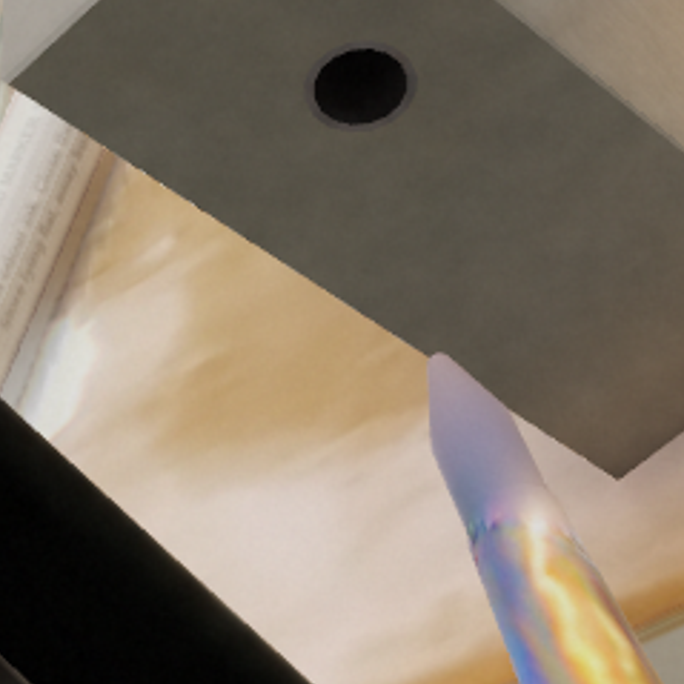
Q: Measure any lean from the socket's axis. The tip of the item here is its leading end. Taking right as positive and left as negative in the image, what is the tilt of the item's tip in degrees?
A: -7°
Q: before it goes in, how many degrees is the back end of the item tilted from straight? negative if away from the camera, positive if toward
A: +11°
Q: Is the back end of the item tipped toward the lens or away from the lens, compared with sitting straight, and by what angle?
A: Toward the lens, 11°
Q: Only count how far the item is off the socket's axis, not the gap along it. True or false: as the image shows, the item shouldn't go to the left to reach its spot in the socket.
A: False
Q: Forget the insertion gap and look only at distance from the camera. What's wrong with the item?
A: Too far from the camera.
